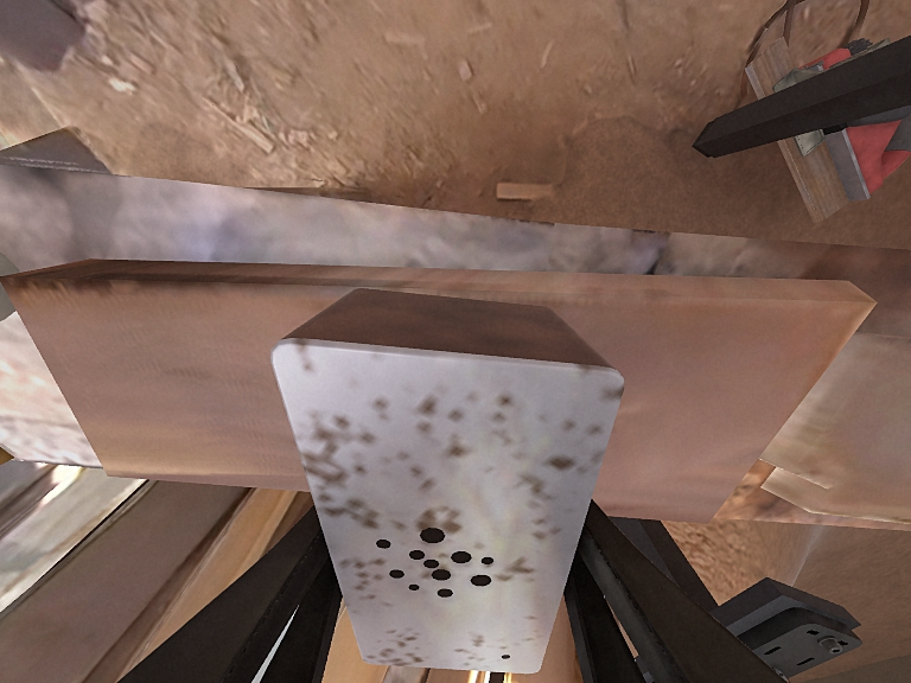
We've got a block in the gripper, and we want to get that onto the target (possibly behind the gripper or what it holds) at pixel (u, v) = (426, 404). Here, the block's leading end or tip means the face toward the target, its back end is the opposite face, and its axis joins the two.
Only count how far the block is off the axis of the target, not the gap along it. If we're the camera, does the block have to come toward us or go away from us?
away from us

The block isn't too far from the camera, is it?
No, it isn't.

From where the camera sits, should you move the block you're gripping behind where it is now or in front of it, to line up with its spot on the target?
Behind

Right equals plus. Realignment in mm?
-14.3 mm
